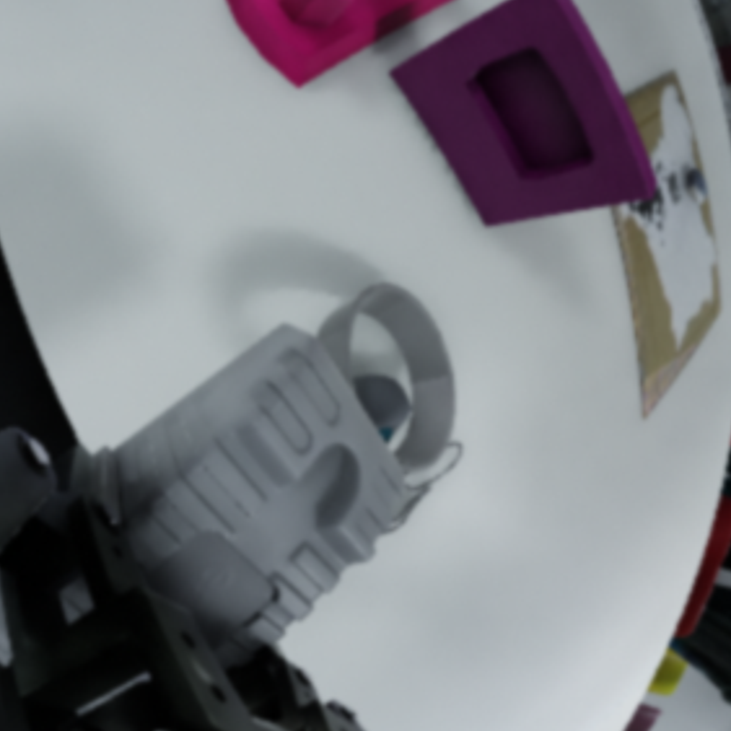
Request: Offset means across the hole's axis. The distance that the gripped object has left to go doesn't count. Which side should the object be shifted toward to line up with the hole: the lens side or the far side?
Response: the lens side
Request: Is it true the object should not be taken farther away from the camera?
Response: Yes
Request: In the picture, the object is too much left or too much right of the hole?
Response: Too much right
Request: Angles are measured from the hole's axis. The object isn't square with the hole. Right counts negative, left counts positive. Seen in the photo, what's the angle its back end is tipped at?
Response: 8°
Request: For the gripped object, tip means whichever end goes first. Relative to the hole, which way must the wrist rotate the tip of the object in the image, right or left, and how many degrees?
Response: Left, 8 degrees
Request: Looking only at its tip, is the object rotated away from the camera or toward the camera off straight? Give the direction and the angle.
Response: Toward the camera, 4°
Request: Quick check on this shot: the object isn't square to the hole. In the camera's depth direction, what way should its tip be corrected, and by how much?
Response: Away from the camera, 4°
